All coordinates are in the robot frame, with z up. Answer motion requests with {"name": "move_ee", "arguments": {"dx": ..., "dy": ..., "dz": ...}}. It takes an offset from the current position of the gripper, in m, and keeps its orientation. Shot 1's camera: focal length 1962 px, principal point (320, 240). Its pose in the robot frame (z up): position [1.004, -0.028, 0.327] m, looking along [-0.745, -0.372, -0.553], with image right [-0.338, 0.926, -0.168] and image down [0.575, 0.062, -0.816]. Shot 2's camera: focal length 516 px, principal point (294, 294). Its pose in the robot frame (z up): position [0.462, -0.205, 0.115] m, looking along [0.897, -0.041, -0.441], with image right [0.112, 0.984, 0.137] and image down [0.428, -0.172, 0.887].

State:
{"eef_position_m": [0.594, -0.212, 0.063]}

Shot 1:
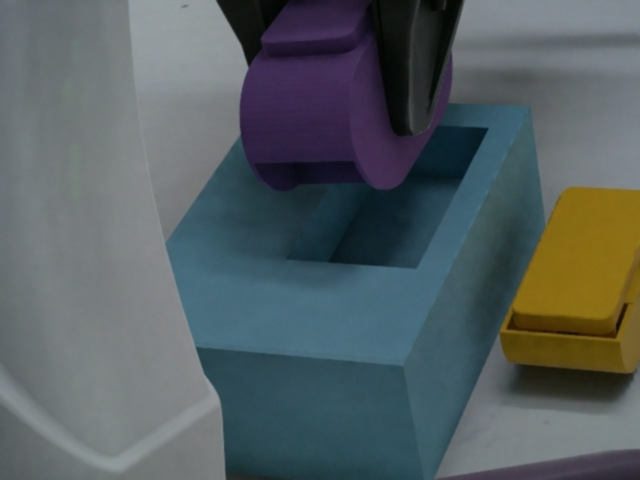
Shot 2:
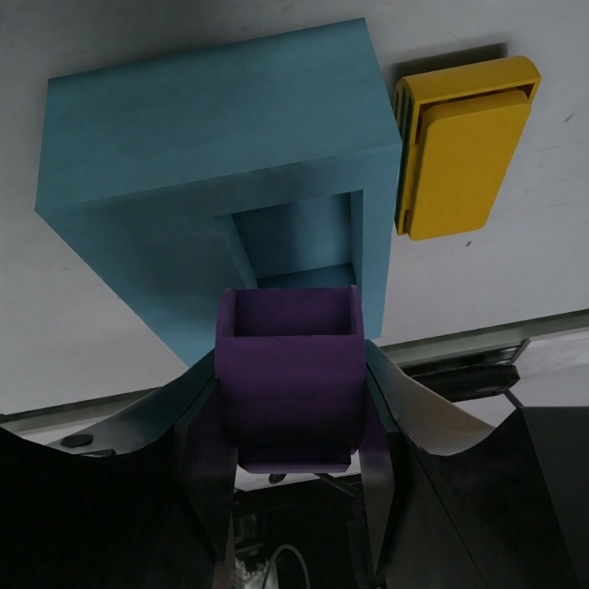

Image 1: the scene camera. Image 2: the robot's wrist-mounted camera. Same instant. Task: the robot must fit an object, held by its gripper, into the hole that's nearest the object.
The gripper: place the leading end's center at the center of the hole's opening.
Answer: {"name": "move_ee", "arguments": {"dx": 0.001, "dy": 0.004, "dz": -0.013}}
